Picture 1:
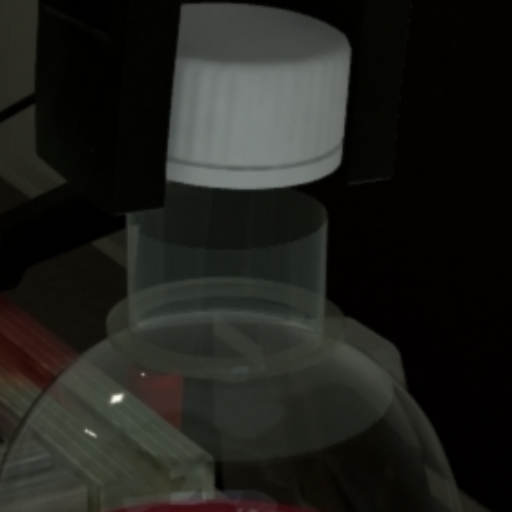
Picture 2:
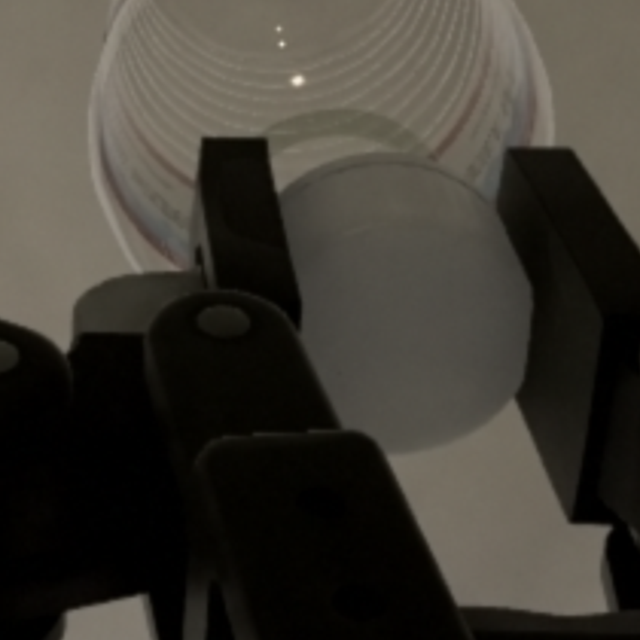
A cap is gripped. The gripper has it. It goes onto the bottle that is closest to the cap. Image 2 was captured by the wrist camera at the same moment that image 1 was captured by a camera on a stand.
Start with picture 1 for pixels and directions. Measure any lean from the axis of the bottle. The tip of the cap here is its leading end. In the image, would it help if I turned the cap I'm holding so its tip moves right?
Yes

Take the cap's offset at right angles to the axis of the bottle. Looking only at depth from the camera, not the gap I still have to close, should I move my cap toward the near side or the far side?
Toward the near side.

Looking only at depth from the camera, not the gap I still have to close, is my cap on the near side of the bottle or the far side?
It's on the far side.

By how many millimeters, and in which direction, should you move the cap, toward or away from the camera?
5 mm toward the camera
